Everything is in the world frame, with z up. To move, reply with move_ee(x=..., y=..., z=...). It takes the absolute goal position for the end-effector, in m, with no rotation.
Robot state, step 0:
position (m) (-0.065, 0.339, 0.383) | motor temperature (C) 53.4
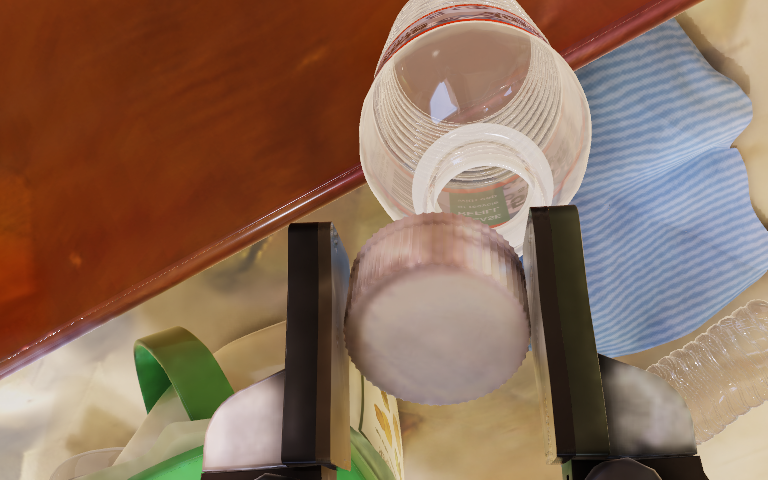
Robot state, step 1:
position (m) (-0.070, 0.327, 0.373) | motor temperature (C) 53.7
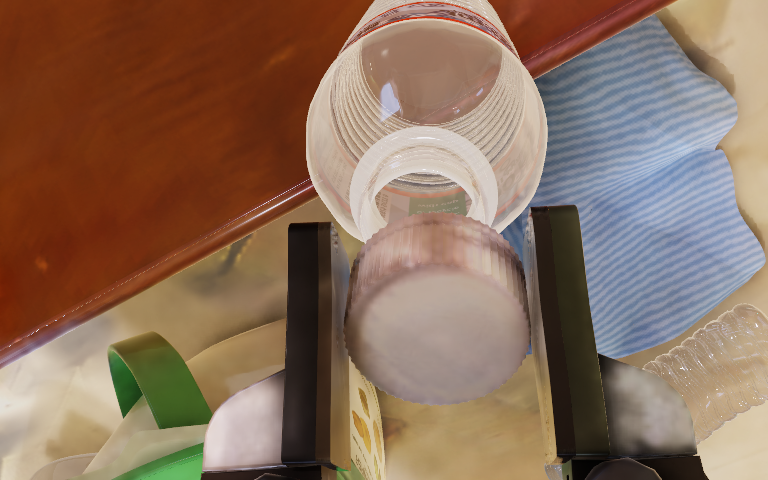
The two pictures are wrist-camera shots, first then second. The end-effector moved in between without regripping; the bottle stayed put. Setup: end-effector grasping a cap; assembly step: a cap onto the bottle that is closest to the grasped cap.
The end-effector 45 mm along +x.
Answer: move_ee(x=-0.025, y=0.327, z=0.373)
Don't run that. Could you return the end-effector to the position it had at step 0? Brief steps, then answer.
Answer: Now at (-0.070, 0.327, 0.373)
Move by (0.005, 0.012, 0.010)
x: -0.070 + 0.005 = -0.065
y: 0.327 + 0.012 = 0.339
z: 0.373 + 0.010 = 0.383
=> move_ee(x=-0.065, y=0.339, z=0.383)
